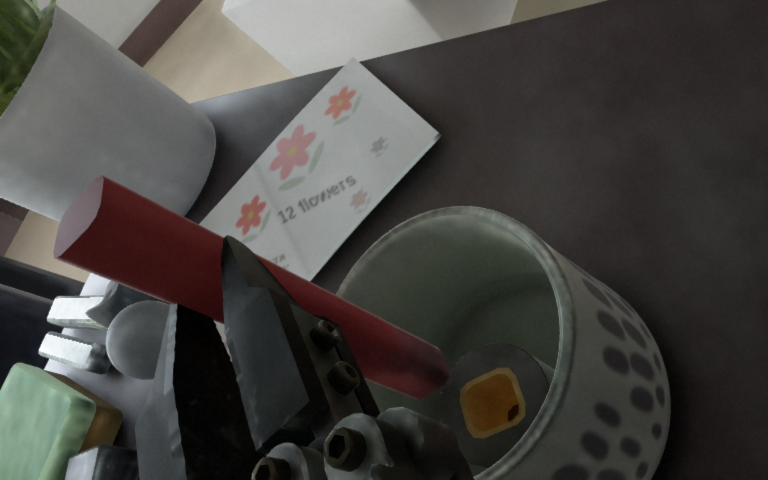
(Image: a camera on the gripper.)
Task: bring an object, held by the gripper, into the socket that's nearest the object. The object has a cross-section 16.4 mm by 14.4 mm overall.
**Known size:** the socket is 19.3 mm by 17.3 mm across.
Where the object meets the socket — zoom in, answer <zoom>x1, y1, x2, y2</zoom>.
<zoom>330, 210, 600, 480</zoom>
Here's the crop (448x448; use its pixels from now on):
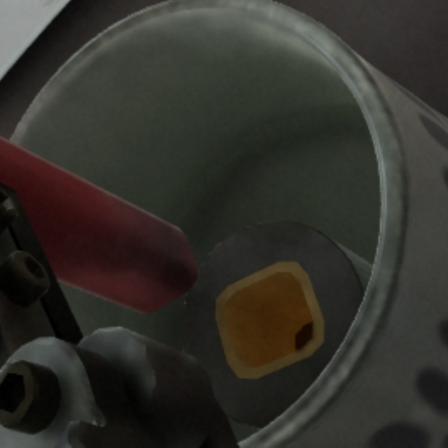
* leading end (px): (160, 270)
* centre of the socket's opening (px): (267, 319)
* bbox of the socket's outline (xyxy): [224, 272, 313, 367]
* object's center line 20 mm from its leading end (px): (100, 243)
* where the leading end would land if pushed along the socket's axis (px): (221, 298)
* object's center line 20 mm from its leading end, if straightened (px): (102, 243)
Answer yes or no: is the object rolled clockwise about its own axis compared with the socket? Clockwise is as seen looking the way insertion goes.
no
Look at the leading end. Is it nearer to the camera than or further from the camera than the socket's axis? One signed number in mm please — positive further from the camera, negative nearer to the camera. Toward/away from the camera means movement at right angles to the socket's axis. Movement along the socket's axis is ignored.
12.6
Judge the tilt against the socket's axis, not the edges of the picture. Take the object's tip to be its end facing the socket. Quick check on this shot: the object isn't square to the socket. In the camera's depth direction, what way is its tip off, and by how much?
Toward the camera, 2°
